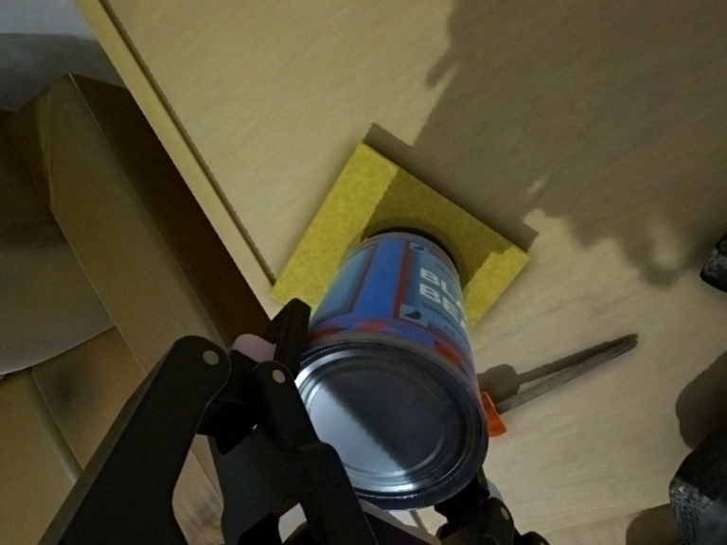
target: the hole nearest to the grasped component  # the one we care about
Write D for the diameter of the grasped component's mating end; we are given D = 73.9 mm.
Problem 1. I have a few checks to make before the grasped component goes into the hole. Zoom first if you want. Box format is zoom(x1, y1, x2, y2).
zoom(240, 160, 550, 470)
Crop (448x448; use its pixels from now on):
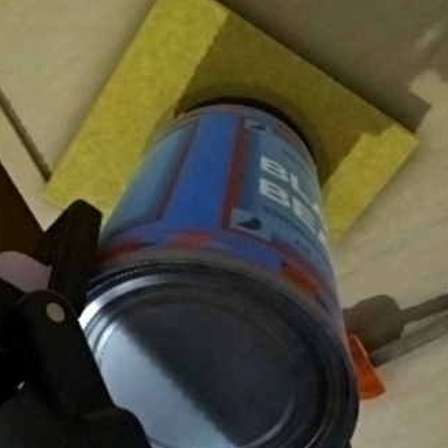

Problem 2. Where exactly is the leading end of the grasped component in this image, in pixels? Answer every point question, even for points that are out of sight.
(227, 187)

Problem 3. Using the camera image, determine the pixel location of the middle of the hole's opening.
(232, 177)

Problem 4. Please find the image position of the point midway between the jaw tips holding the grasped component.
(189, 284)

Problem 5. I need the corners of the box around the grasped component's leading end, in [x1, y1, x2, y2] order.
[142, 104, 316, 261]

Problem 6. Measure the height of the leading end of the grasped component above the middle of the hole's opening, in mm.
19.4 mm

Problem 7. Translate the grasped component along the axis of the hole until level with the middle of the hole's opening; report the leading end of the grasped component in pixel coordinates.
(232, 176)

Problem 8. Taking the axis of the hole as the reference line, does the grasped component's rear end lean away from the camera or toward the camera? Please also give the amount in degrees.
Away, 9°

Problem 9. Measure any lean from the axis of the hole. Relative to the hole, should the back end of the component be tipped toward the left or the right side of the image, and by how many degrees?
Toward the left side, 5 degrees

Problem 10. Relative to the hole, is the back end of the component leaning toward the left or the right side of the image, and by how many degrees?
Toward the right side, 5 degrees

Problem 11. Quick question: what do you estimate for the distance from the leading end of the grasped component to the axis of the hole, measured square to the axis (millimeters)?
0.4 mm

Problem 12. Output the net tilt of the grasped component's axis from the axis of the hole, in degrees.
10°
